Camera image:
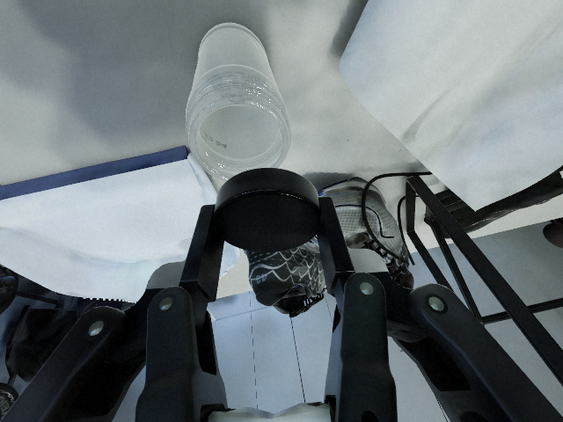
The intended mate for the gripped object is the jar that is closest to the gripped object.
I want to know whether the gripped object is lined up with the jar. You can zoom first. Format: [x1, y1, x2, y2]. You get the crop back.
[130, 60, 350, 280]
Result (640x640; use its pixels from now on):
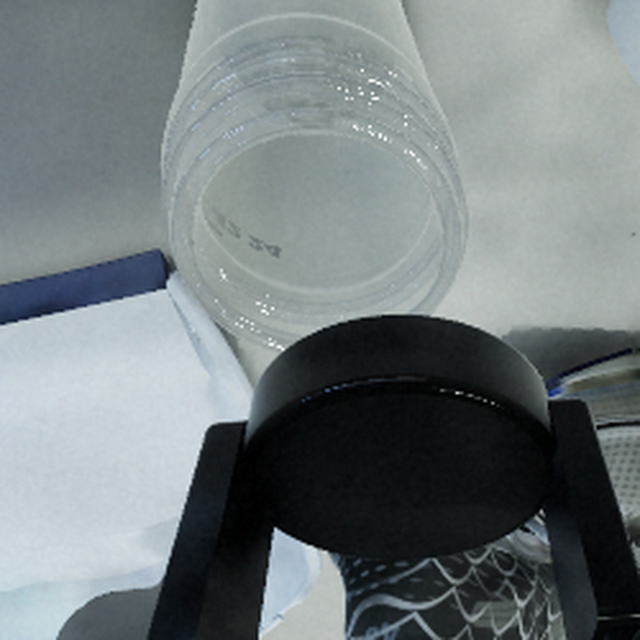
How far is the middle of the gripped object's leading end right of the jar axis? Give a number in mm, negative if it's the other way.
8.8
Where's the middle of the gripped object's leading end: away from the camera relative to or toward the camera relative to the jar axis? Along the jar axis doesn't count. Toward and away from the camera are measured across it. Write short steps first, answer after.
Leading end at (402, 426), jar at (323, 259)
Gap along the axis ≈ 13.3 mm
Pushed straight on, it lands at (392, 371)
Its miss has a component of 117.7 px away from the camera
Scale that way ≈ 4.64 px/mm
Offset = 117.7 / 4.64 = 25.4 mm
So: away
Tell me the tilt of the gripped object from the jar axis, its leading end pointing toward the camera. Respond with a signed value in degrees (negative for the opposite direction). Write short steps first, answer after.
Leading end at (402, 426)
10 mm back along its center line: (402, 474)
If it were straight, that would be at (410, 474)
The difference has a component of 0.1 px toward the camera
At about 3.56 px/mm, that's 0.1 / 3.56 = 0.0 mm
Its back end leans asin(0.0 / 10) = 0° that way
So: 0
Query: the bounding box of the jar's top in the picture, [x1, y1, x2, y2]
[169, 111, 465, 362]
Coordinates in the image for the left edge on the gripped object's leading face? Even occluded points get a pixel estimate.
(254, 432)
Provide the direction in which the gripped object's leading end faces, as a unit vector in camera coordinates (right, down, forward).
[-0.05, -0.79, 0.62]
